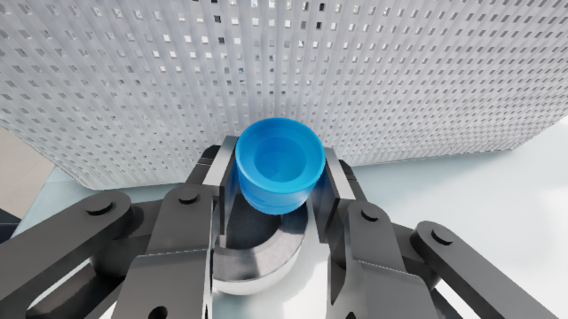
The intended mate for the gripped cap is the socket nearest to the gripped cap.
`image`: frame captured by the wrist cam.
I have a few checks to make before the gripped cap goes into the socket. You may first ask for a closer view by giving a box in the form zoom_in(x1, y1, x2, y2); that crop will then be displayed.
zoom_in(170, 90, 390, 310)
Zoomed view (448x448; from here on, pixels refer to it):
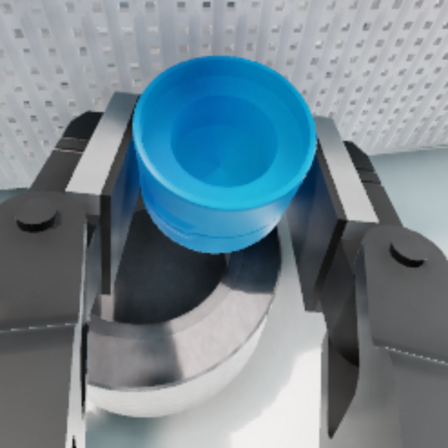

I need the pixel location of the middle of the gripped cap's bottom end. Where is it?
[216, 184]

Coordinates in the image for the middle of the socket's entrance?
[150, 242]

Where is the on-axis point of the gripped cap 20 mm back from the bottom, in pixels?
[225, 137]

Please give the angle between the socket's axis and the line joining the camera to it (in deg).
27.5°

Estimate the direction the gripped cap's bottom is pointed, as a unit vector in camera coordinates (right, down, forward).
[-0.12, 0.54, 0.84]

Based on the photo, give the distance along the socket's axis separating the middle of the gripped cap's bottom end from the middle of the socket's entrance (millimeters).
3 mm

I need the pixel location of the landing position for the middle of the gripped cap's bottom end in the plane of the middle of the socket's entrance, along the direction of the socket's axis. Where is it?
[215, 192]

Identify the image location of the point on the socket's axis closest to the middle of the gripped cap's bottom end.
[149, 235]

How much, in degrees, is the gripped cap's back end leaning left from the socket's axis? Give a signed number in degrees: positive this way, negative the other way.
-2.2

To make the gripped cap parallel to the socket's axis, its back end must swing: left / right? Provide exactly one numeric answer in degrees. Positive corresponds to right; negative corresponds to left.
-2.2

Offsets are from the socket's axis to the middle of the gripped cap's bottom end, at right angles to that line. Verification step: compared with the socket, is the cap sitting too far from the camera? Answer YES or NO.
YES

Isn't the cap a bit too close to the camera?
No

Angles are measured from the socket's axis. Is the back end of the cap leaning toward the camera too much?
Yes
